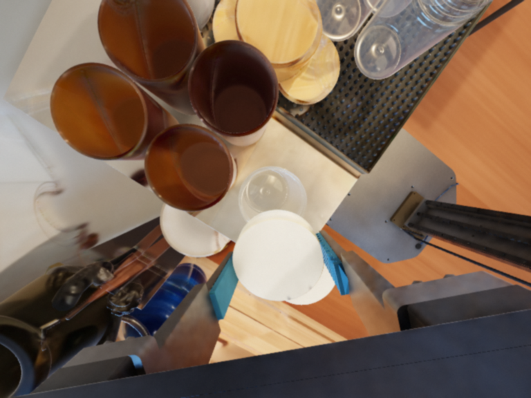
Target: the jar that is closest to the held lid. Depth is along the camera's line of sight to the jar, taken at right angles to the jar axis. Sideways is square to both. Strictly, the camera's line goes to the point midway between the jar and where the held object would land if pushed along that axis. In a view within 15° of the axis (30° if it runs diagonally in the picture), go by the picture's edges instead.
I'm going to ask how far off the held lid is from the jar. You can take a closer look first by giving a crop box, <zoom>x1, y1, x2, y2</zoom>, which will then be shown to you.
<zoom>180, 130, 380, 330</zoom>
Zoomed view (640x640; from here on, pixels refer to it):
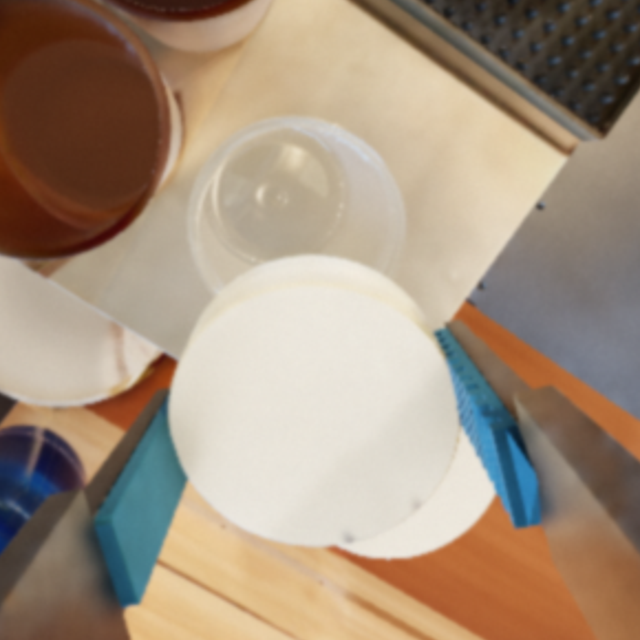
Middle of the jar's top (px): (301, 234)
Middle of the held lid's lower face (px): (311, 375)
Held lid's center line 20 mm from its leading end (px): (313, 421)
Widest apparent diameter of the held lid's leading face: 252 px
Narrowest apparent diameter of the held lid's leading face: 231 px
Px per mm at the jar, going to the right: 3.9
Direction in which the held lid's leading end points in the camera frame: [0.05, -0.21, 0.98]
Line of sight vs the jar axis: 12°
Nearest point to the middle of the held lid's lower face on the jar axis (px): (307, 243)
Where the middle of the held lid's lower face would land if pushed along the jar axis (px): (305, 355)
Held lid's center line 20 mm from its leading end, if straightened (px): (323, 415)
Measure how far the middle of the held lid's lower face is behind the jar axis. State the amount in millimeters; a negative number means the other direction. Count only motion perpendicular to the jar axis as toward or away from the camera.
30.7
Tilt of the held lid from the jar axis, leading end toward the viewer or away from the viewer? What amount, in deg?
Toward, 1°
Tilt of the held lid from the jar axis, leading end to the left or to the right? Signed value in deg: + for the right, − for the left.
7
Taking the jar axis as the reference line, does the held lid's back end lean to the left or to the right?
Left
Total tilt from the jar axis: 7°
